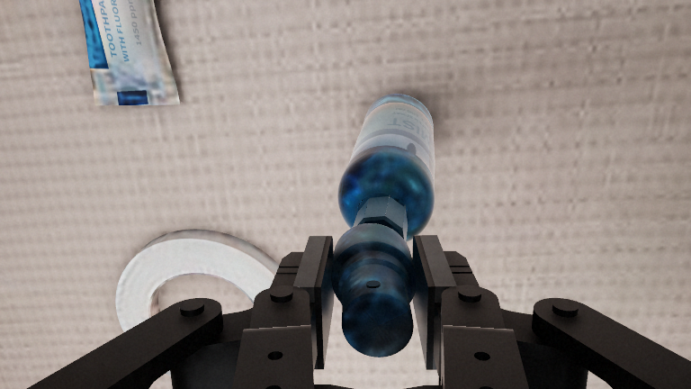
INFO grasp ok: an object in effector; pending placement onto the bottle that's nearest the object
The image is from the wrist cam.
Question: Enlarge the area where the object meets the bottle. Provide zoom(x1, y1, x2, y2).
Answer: zoom(250, 129, 510, 389)
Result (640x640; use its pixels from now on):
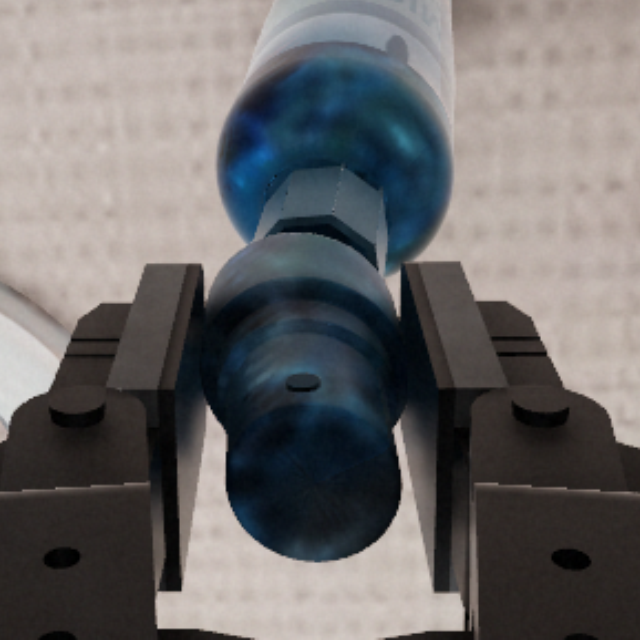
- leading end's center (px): [300, 319]
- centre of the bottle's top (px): [315, 275]
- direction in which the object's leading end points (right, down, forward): [0.04, -0.27, 0.96]
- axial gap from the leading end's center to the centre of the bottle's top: 15 mm
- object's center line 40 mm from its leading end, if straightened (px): [260, 524]
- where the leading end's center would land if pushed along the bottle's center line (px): [312, 263]
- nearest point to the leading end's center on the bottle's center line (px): [304, 332]

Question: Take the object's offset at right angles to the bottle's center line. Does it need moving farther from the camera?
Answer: Yes.

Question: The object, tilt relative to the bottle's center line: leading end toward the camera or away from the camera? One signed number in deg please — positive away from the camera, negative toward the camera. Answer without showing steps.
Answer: 9.3

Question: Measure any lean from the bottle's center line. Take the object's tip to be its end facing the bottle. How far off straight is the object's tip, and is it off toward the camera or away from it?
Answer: 9.3°, away from the camera

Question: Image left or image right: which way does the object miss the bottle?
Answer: Image left

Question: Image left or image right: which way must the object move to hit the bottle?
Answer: Image right

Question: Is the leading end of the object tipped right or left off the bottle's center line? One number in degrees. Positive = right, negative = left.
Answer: -4.6
